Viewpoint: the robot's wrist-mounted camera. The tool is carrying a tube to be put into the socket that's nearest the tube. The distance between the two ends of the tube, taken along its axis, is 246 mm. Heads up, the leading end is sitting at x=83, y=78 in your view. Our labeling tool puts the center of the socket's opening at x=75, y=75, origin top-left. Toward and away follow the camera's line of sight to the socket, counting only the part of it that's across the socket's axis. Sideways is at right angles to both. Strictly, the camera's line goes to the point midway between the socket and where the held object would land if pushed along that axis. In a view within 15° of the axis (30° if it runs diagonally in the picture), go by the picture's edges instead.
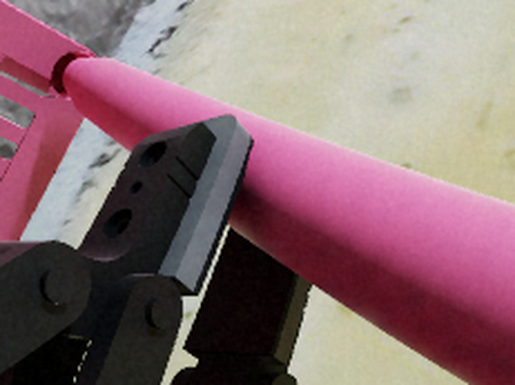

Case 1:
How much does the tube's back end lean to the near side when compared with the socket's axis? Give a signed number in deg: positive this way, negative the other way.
+2.5
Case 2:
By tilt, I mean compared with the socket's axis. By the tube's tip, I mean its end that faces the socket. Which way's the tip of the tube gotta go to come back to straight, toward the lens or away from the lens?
Toward
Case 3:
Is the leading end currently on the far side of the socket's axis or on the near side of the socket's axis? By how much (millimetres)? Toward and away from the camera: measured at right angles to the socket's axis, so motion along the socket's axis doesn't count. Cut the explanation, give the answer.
Far side, 0.6 mm
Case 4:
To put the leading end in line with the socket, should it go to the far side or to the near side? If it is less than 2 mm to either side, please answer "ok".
ok
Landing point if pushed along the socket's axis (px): x=76, y=76
